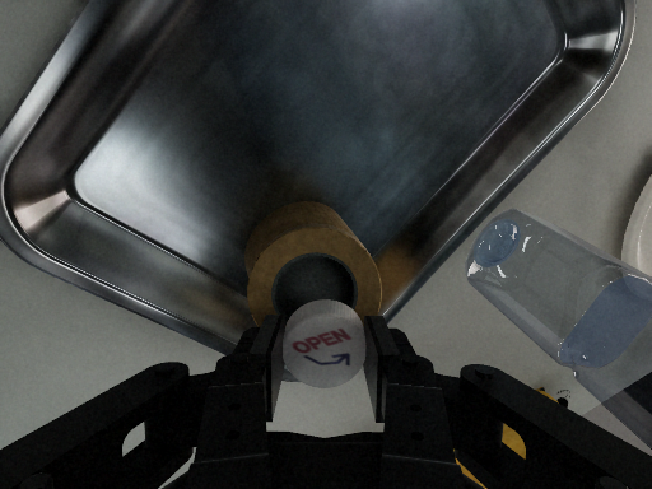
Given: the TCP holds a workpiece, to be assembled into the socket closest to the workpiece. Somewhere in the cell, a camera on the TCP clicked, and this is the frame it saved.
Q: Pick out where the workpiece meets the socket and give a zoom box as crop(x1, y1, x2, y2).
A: crop(200, 230, 440, 470)
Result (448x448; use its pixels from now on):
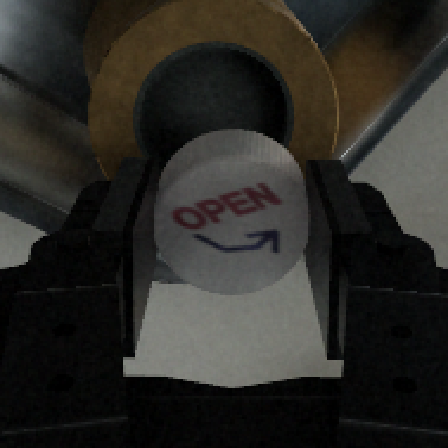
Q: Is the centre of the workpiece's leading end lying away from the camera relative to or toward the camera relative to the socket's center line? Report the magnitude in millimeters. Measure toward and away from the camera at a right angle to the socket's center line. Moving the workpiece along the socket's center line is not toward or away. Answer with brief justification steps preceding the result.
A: Leading end at (231, 197), socket at (213, 119)
Gap along the axis ≈ 12.8 mm
Pushed straight in, it lands at (231, 175)
Its miss has a component of 56.3 px away from the camera
Scale that way ≈ 4.2 px/mm
Offset = 56.3 / 4.2 = 13.4 mm
Answer: 13.4 mm away
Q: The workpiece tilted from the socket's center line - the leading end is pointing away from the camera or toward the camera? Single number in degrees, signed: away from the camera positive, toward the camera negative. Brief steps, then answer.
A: Leading end at (231, 197)
10 mm back along its center line: (231, 221)
If it were straight, that would be at (232, 217)
The difference has a component of 4.0 px away from the camera
At about 4.71 px/mm, that's 4.0 / 4.71 = 0.8 mm
Its back end leans asin(0.8 / 10) = 5° that way, so its leading end points toward the camera
Answer: -5
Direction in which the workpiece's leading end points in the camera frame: [0.01, -0.25, 0.97]
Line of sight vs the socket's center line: 17°
